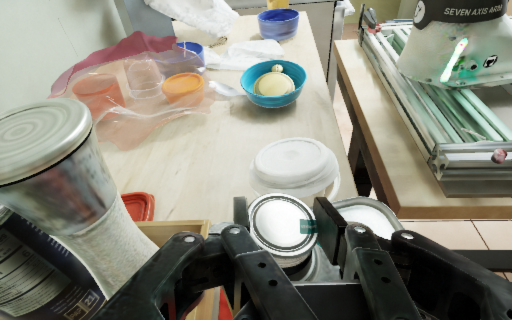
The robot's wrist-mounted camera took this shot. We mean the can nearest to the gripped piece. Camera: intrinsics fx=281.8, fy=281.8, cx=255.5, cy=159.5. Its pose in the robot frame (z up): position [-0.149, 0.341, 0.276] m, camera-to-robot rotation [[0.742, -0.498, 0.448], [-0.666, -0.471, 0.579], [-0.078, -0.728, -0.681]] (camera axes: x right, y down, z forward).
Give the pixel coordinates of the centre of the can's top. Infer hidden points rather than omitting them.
(281, 245)
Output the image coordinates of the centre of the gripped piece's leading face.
(277, 233)
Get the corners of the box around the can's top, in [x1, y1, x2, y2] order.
[249, 219, 312, 276]
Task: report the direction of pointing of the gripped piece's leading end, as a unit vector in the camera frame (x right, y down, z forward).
[-0.14, 0.71, 0.69]
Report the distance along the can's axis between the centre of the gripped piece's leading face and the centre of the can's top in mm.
9.5 mm
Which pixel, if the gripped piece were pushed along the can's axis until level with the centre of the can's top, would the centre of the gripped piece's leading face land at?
(278, 242)
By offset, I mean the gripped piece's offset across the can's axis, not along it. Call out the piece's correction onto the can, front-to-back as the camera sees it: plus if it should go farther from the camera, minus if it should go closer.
-2.4 mm
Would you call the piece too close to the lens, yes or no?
No
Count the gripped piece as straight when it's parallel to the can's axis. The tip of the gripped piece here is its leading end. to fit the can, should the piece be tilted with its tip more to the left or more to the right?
right
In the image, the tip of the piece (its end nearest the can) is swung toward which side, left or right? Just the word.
left
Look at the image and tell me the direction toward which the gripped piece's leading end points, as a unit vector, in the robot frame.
[-0.15, 0.16, -0.98]
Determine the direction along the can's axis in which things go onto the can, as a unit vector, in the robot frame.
[0.00, 0.00, -1.00]
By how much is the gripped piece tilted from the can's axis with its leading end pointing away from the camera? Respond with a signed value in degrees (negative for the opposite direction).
1
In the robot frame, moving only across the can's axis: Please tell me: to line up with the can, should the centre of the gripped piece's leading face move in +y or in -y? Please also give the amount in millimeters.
-y, 2.9 mm
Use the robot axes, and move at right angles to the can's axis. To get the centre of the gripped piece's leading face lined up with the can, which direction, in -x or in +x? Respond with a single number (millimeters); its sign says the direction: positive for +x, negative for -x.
-0.5
